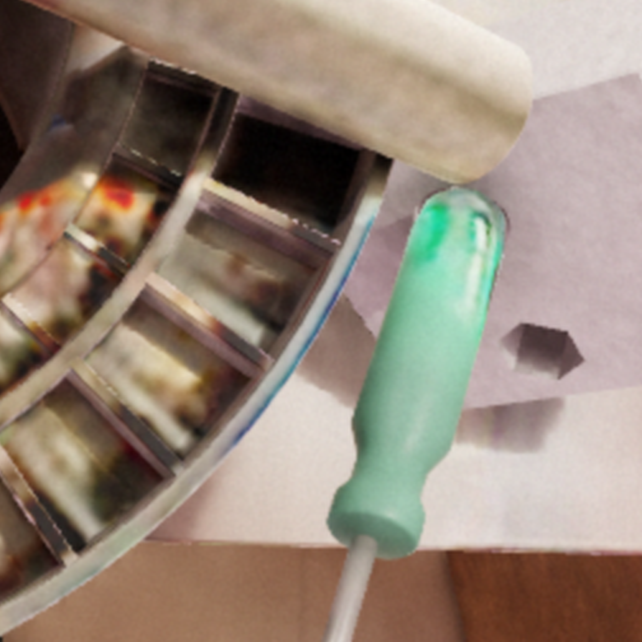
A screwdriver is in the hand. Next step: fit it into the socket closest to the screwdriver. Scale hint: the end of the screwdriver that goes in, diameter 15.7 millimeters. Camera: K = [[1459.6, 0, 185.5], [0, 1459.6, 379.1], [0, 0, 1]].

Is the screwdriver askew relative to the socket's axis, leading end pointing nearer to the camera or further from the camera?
Nearer
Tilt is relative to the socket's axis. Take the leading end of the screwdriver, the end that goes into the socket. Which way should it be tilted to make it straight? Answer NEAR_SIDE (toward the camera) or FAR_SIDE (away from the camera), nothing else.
FAR_SIDE
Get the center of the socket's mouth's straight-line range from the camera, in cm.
26.0 cm
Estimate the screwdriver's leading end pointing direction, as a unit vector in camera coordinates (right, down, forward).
[0.31, -0.80, 0.51]
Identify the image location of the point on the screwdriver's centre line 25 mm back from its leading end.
[434, 322]
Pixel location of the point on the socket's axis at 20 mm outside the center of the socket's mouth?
[437, 306]
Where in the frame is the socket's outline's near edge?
[472, 189]
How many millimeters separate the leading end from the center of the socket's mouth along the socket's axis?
2 mm
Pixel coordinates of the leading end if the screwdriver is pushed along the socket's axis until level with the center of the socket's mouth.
[469, 199]
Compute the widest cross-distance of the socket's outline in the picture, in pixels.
99
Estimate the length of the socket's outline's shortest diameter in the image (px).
69
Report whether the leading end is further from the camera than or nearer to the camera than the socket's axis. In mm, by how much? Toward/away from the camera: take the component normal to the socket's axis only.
6 mm nearer
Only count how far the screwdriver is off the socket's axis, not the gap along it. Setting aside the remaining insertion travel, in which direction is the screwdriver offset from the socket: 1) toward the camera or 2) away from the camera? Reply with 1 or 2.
1
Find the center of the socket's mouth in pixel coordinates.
[462, 223]
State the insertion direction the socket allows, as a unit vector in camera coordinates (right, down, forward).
[0.32, -0.75, 0.58]
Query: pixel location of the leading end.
[467, 207]
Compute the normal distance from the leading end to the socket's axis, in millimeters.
6
